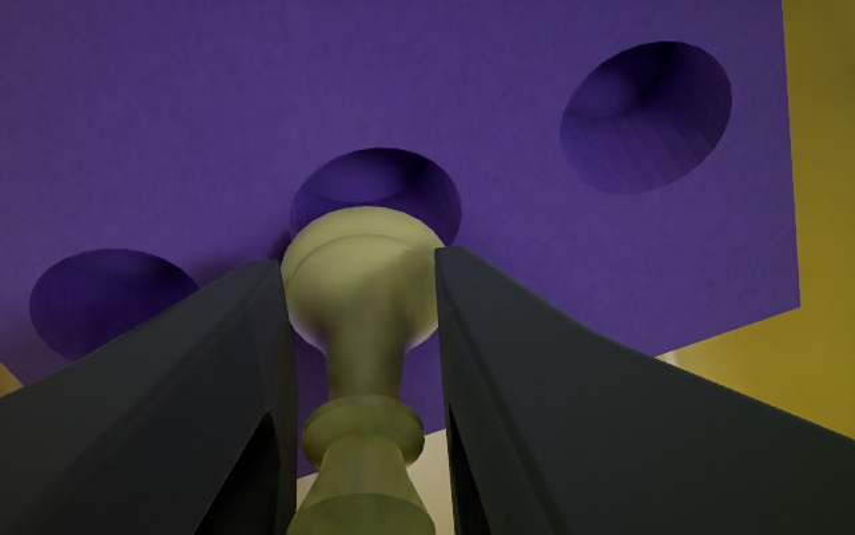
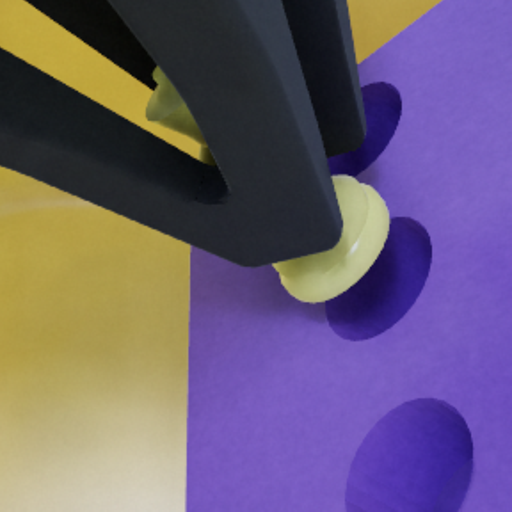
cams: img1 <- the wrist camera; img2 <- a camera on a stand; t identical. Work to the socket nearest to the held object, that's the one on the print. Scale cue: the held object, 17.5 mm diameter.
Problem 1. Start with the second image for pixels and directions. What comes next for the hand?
Swing the held object's back end 5 degrees down in the image and 3 degrees closer to the camera, pivoting on its leading end. Move the held object 3 mm closer to the camera. Then guide it straight in.
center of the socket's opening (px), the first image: (376, 220)
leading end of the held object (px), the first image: (367, 271)
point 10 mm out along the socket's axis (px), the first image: (389, 282)
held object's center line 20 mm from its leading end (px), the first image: (368, 421)
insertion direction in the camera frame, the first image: [-0.16, -0.65, 0.74]
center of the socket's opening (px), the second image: (376, 277)
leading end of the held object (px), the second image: (339, 248)
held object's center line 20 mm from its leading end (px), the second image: (238, 156)
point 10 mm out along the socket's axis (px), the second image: (327, 241)
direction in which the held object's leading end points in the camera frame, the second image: [0.65, 0.61, 0.45]
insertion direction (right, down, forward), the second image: [0.69, 0.52, 0.51]
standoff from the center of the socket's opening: 6 mm
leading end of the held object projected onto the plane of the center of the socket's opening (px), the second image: (368, 269)
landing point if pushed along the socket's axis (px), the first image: (360, 235)
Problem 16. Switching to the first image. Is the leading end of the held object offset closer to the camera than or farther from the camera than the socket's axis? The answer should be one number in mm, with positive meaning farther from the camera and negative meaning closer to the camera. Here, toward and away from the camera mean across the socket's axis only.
2
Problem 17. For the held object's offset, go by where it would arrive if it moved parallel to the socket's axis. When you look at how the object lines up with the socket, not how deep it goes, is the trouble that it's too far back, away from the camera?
Yes
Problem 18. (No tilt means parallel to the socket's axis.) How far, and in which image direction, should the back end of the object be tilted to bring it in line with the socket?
6° to the right
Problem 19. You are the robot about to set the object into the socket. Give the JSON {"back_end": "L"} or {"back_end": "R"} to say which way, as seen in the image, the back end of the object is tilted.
{"back_end": "L"}
